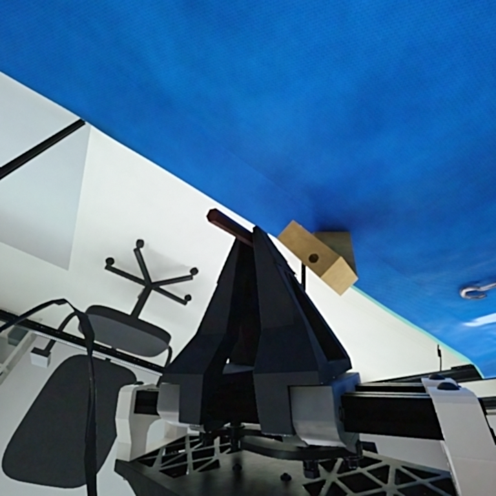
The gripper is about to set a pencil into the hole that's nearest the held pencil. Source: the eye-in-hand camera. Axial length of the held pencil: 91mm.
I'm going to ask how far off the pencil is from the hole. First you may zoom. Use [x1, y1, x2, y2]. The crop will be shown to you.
[250, 210, 350, 310]
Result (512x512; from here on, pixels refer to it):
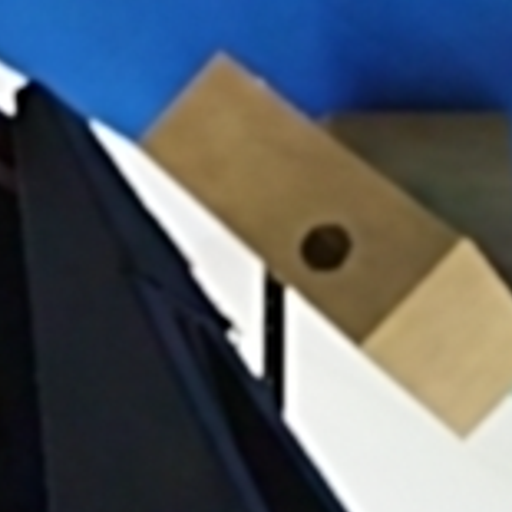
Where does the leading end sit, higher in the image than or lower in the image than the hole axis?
lower
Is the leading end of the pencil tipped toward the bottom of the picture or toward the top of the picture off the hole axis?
up
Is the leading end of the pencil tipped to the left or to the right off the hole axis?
left
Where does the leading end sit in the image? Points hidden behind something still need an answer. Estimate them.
(194, 266)
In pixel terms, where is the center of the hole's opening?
(325, 247)
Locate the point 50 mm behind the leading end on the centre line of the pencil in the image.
(32, 165)
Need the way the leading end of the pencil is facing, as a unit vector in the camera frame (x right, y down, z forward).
[0.50, 0.27, 0.82]
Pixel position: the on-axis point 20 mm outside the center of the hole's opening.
(274, 196)
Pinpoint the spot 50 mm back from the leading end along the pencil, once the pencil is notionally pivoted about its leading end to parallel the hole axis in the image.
(9, 120)
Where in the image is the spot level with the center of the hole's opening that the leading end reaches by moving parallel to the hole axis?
(229, 293)
